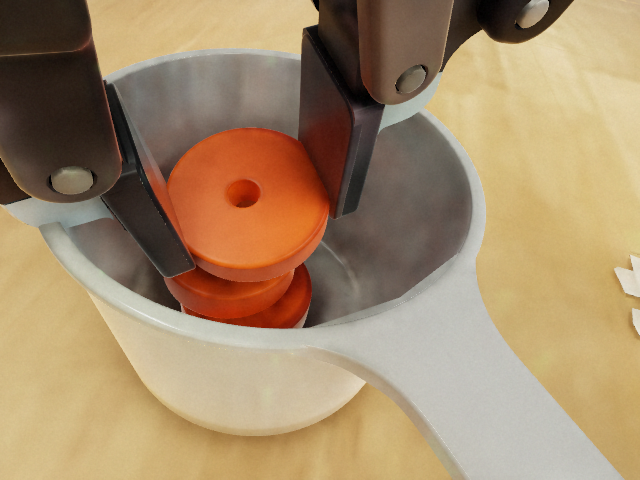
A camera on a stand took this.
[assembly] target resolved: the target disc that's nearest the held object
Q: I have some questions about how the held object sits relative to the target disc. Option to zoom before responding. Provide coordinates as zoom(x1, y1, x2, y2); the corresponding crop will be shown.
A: zoom(80, 90, 410, 420)
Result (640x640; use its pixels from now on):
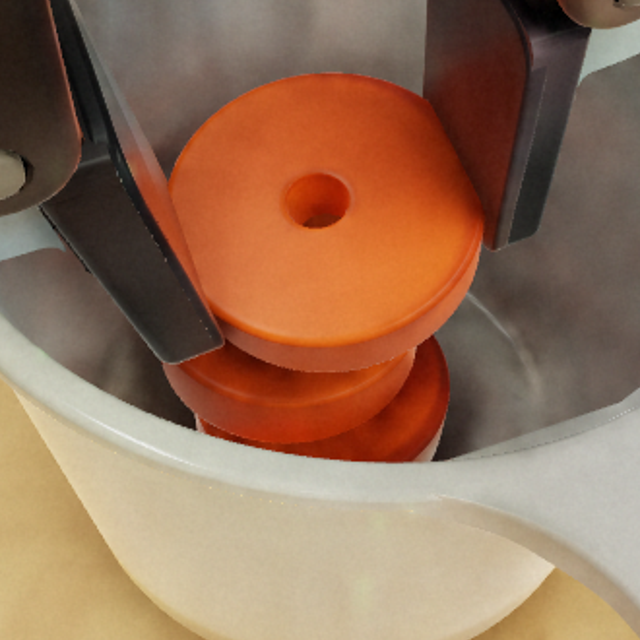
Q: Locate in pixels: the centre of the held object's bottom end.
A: (334, 236)
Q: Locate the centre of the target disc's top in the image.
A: (291, 291)
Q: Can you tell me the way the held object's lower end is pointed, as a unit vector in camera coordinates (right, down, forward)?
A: [-0.06, 0.41, 0.91]
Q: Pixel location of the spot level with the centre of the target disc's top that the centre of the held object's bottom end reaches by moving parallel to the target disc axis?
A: (330, 303)
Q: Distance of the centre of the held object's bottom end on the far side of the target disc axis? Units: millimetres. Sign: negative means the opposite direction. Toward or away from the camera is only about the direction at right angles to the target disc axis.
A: -2
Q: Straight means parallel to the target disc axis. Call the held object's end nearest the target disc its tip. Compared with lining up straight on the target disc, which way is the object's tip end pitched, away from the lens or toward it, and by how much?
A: Away from the lens, 17°
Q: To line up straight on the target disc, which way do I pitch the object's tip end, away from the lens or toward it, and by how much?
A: Toward the lens, 17°
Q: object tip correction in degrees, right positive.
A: -7
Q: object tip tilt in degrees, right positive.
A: 7
